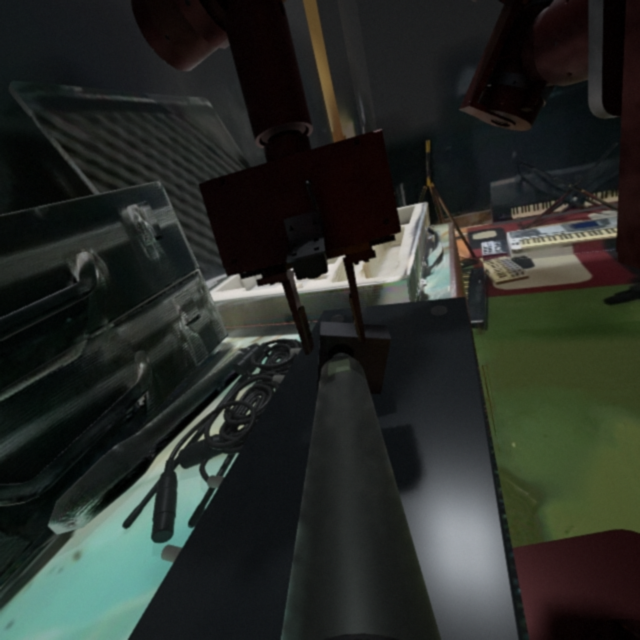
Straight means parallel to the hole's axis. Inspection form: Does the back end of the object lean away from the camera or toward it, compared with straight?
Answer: The back end leans 15° toward the camera.
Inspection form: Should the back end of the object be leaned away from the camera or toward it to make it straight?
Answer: The back end should be leaned 15° away from the camera.
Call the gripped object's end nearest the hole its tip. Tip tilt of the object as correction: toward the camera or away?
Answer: As correction, the tip should be tilted 15° toward the camera.
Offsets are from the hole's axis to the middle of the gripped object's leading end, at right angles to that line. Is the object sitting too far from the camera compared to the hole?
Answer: Yes
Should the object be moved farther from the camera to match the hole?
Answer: No
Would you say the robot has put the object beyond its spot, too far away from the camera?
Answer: Yes
